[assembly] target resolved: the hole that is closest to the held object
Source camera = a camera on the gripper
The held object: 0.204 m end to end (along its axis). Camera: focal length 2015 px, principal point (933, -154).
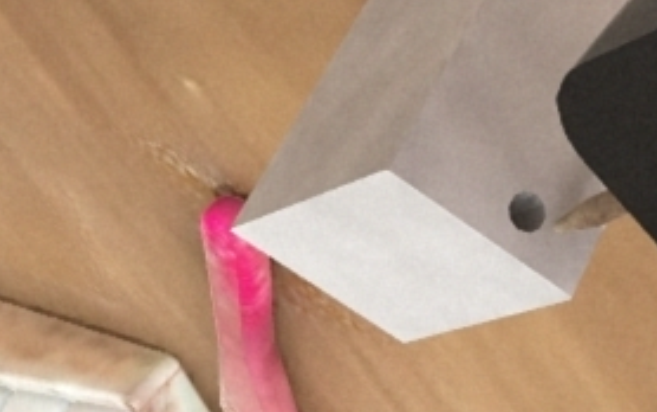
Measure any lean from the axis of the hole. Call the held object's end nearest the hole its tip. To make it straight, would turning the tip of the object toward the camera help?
No
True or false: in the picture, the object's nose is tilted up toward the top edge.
False
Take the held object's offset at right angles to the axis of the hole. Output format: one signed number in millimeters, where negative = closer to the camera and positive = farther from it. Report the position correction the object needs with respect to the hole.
-3.8
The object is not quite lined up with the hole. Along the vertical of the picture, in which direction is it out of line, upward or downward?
Downward
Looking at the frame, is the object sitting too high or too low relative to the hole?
Too low
